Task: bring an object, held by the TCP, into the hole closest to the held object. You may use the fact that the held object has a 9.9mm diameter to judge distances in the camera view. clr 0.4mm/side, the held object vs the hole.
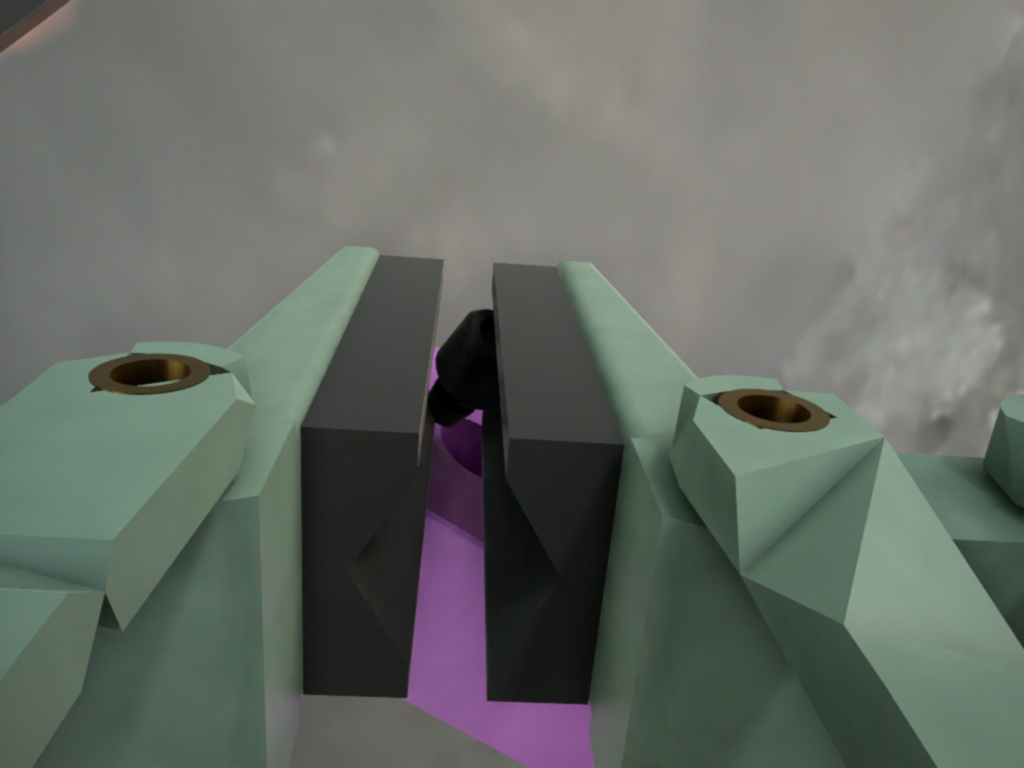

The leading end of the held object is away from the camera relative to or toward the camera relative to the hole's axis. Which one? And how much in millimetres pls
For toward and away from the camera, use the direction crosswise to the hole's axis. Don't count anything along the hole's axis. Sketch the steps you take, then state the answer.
Leading end at [440, 412], hole at [476, 448]
Gap along the axis ≈ 3.3 mm
Pushed straight in, it lands at [426, 430]
Its miss has a component of 16.6 px toward the camera
Scale that way ≈ 4.25 px/mm
Offset = 16.6 / 4.25 = 3.9 mm
Answer: toward, 3.9 mm
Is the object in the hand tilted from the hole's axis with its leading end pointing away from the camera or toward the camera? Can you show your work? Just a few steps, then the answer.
Leading end at [440, 412]
10 mm back along its center line: [484, 362]
If it were straight, that would be at [485, 354]
The difference has a component of 6.2 px toward the camera
At about 3.87 px/mm, that's 6.2 / 3.87 = 1.6 mm
Its back end leans asin(1.6 / 10) = 9° that way, so its leading end points away from the camera
Answer: away
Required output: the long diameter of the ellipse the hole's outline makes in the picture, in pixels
83 px
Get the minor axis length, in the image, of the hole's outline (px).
44 px
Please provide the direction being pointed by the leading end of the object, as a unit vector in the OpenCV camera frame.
[-0.55, 0.59, 0.59]
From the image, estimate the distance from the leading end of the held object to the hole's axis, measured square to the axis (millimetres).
7.4 mm
